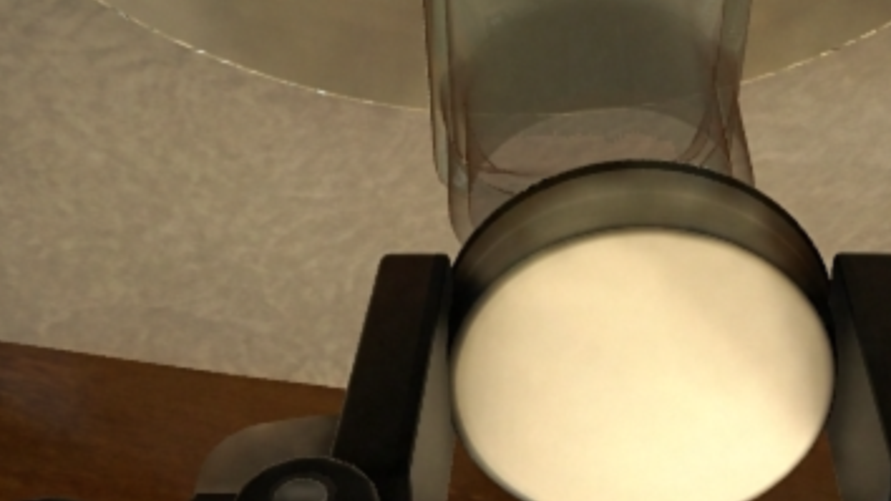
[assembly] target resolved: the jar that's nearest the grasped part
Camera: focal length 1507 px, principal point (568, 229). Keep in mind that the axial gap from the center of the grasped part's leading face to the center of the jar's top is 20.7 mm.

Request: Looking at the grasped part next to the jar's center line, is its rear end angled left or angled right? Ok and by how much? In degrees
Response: left, 2°
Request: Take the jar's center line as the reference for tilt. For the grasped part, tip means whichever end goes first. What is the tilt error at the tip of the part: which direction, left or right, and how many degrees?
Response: Right, 2°
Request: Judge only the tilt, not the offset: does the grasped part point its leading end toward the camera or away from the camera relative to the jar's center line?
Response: away
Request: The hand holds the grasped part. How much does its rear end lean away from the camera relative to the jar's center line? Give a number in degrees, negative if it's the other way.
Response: -15
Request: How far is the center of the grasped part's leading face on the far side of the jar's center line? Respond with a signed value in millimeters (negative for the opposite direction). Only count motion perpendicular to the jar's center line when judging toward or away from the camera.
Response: -2.1
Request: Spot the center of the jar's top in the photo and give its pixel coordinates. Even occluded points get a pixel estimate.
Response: (602, 203)
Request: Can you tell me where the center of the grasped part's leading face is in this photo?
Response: (636, 324)
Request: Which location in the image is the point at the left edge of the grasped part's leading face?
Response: (442, 342)
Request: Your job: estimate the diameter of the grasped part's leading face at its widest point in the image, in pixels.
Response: 393 px
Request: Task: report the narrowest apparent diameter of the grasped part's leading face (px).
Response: 314 px
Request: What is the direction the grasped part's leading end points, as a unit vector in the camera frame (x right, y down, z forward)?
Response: [0.00, -0.55, 0.84]
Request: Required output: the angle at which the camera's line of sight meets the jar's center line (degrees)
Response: 48°
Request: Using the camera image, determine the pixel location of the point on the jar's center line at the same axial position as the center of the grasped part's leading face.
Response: (617, 338)
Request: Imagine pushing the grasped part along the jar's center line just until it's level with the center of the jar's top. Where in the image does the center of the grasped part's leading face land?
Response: (619, 189)
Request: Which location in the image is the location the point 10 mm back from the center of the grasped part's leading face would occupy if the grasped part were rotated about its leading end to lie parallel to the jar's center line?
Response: (645, 398)
